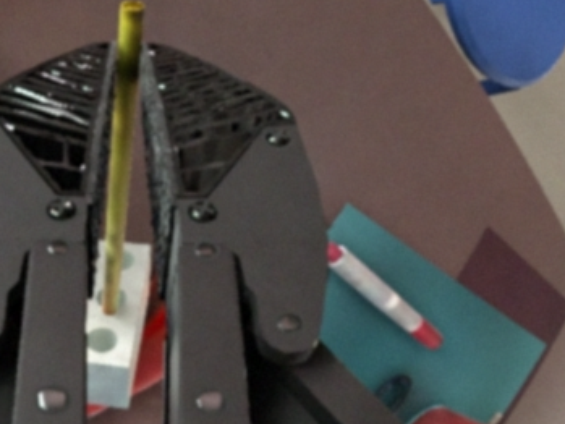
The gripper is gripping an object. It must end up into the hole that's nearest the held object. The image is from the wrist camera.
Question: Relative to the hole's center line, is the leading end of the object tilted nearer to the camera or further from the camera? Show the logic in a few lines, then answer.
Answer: Leading end at x=109, y=309
50 mm back along its center line: x=117, y=219
If it were straight, that would be at x=108, y=215
The difference has a component of 3.8 px nearer to the camera
At about 2.12 px/mm, that's 3.8 / 2.12 = 1.8 mm
Its tail end leans asin(1.8 / 50) = 2° that way, so its leading end points further from the camera
=> Further
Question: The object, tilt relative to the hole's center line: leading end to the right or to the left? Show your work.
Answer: Leading end at x=109, y=309
50 mm back along its center line: x=117, y=219
If it were straight, that would be at x=108, y=215
The difference has a component of 8.8 px to the right
At about 3.17 px/mm, that's 8.8 / 3.17 = 2.8 mm
Its tail end leans asin(2.8 / 50) = 3° that way, so its leading end points to the left
=> Left
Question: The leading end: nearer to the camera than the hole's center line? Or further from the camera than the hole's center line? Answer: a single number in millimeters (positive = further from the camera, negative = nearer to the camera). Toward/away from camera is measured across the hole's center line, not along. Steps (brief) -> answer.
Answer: Leading end at x=109, y=309, hole at x=111, y=297
Gap along the axis ≈ 0.9 mm
Pushed straight in, it lands at x=109, y=311
Its miss has a component of 13.1 px nearer to the camera
Scale that way ≈ 2.01 px/mm
Offset = 13.1 / 2.01 = 6.5 mm
=> -6.5
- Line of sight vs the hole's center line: 39°
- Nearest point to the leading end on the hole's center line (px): x=111, y=296
